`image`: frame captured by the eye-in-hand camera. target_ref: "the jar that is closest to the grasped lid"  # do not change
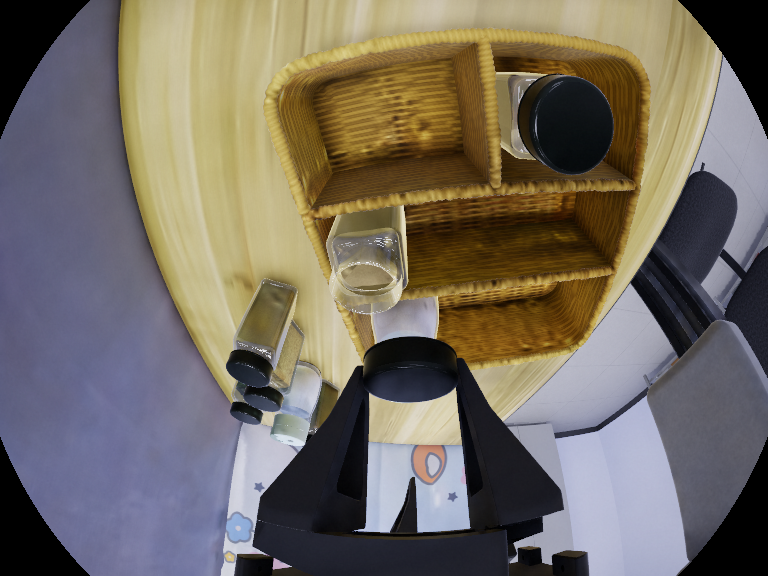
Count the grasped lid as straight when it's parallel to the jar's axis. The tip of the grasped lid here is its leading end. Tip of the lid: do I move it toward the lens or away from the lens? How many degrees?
Away from the lens, 6°
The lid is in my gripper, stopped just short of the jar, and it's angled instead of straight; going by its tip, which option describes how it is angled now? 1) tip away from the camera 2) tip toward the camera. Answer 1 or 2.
2
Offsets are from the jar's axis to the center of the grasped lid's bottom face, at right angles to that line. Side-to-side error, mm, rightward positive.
23.3 mm
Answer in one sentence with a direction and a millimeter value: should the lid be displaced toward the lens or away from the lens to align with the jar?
It should be displaced 14.0 mm toward the lens.
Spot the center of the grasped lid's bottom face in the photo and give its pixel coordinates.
[410, 361]
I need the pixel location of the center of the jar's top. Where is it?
[365, 290]
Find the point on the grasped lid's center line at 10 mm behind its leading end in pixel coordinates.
[410, 380]
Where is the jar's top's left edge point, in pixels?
[328, 288]
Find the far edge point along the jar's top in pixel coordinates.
[365, 315]
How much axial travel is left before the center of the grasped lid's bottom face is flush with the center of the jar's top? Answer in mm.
32.3 mm
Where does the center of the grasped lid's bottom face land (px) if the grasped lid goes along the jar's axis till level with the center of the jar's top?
[408, 311]
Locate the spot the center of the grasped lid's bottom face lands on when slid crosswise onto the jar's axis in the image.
[358, 340]
